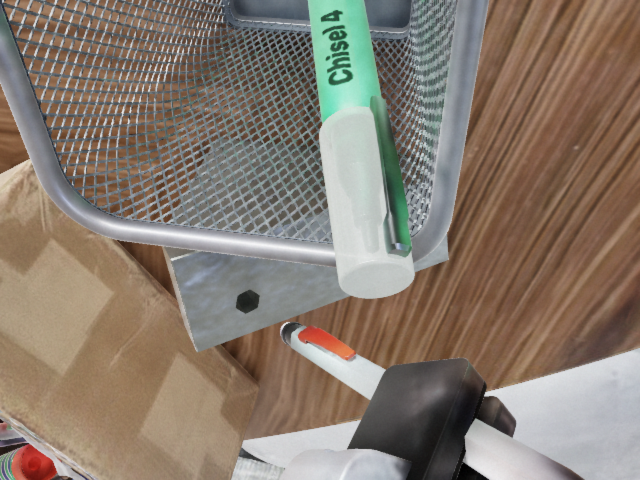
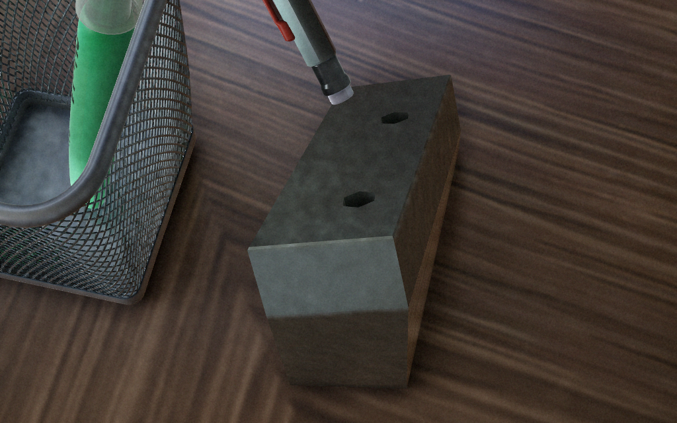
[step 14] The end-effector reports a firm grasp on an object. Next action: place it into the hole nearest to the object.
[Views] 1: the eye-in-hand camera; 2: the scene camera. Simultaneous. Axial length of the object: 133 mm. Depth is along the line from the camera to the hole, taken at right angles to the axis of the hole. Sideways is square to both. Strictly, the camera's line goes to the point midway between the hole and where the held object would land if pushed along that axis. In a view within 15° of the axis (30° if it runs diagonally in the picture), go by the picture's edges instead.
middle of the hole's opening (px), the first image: (247, 301)
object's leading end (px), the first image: (288, 331)
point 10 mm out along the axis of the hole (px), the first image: (256, 314)
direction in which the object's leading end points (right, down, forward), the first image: [-0.40, -0.07, 0.91]
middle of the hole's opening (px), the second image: (358, 199)
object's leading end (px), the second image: (343, 99)
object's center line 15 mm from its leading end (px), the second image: (316, 47)
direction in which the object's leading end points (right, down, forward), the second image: [0.45, 0.84, 0.29]
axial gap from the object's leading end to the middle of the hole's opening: 26.2 mm
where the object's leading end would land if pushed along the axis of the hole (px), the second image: (363, 189)
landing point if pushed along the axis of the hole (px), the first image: (262, 296)
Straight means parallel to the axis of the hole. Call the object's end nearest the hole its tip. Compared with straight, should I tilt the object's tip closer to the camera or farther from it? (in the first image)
Closer to the camera.
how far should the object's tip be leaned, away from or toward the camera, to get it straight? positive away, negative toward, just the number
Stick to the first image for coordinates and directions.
-14.1°
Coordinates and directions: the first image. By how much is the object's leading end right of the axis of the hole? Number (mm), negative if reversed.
5.2
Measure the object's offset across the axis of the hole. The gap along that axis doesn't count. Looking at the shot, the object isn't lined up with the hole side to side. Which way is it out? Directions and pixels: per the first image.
Right
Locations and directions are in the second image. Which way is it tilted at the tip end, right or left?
right
